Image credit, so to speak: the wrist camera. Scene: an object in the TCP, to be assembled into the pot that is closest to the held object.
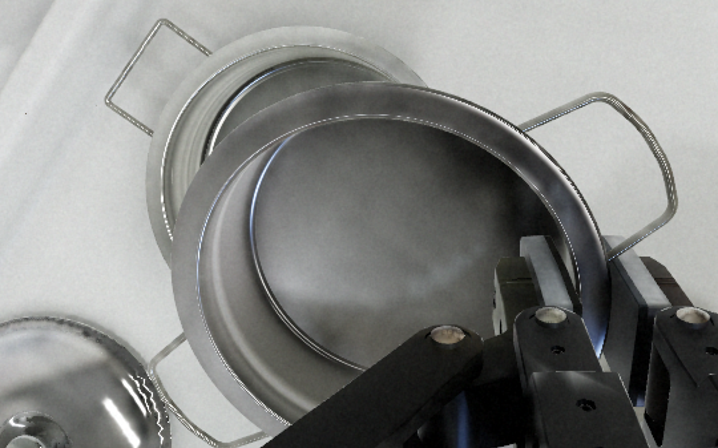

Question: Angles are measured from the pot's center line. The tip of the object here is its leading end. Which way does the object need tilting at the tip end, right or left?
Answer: Left

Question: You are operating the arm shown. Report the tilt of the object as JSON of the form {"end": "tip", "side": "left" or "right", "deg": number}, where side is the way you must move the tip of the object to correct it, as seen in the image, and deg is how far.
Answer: {"end": "tip", "side": "left", "deg": 4}

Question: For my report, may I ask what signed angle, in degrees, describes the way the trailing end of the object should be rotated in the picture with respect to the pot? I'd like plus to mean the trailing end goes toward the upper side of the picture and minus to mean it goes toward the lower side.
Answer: +15°

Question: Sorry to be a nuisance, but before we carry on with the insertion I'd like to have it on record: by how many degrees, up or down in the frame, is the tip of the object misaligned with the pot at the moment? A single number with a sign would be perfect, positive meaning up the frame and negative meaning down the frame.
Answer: +15°

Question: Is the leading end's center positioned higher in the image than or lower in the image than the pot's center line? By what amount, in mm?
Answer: Lower, 11.3 mm

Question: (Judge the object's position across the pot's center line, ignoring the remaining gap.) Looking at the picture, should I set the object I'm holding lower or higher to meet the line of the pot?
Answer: higher
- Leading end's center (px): x=401, y=246
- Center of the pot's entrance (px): x=302, y=191
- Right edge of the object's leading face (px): x=566, y=253
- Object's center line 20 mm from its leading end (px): x=389, y=282
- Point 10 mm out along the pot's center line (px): x=295, y=194
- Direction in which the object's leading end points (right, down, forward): [0.14, -0.37, 0.92]

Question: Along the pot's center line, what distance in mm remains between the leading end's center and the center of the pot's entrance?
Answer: Hard to tell when looking along the axis: about 23 to 45 mm. A look from the side would help.
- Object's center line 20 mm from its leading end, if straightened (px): x=395, y=261
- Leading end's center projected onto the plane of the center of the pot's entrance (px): x=407, y=229
